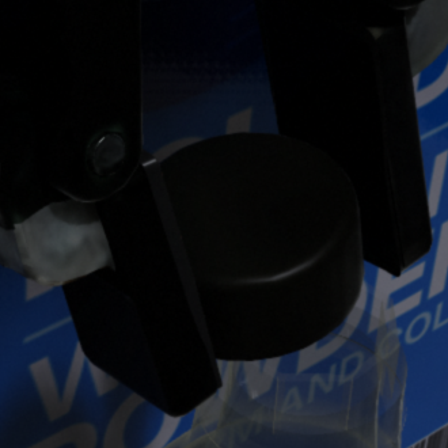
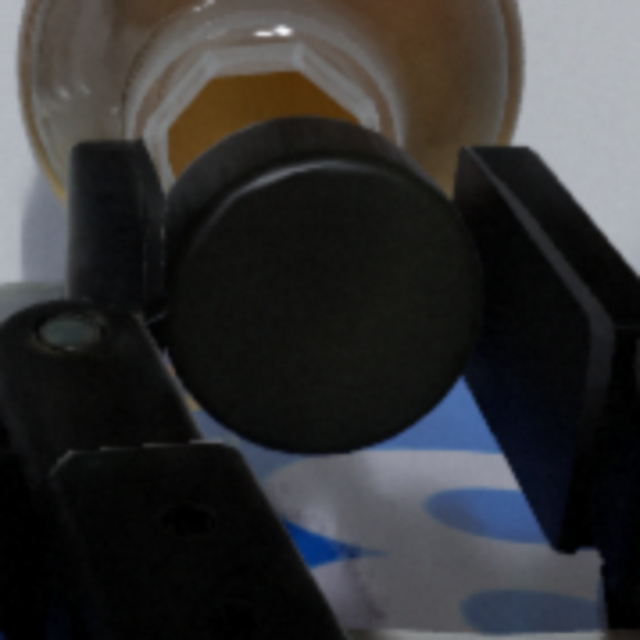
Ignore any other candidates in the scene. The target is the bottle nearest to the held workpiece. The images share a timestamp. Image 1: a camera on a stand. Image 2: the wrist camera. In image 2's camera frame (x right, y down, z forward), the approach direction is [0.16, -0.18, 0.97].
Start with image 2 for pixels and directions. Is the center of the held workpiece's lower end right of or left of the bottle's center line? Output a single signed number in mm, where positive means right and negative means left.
+3.6
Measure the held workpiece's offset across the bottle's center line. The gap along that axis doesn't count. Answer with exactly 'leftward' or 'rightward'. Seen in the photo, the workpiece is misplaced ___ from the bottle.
rightward
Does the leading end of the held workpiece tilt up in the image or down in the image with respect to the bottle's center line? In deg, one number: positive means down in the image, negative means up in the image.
-2
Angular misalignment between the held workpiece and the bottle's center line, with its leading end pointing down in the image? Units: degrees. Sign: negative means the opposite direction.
-2
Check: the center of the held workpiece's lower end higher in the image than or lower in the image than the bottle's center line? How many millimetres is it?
8.0 mm lower
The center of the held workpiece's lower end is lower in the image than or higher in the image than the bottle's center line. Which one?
lower
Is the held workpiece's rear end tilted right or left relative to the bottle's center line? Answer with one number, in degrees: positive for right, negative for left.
+9
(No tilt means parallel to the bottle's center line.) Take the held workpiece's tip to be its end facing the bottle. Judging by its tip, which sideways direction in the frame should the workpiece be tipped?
Right
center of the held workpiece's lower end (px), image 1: (249, 278)
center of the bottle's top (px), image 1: (308, 320)
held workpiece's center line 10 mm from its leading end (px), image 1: (243, 222)
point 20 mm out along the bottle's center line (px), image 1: (323, 199)
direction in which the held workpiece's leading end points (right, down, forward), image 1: [0.07, 0.65, 0.76]
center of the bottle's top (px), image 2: (264, 175)
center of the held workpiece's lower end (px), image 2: (299, 265)
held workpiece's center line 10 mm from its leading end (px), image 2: (318, 298)
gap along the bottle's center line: 3.7 mm
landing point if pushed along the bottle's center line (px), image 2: (298, 256)
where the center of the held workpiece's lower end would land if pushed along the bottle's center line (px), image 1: (247, 299)
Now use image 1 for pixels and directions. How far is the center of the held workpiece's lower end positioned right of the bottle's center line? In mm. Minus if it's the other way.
-8.3
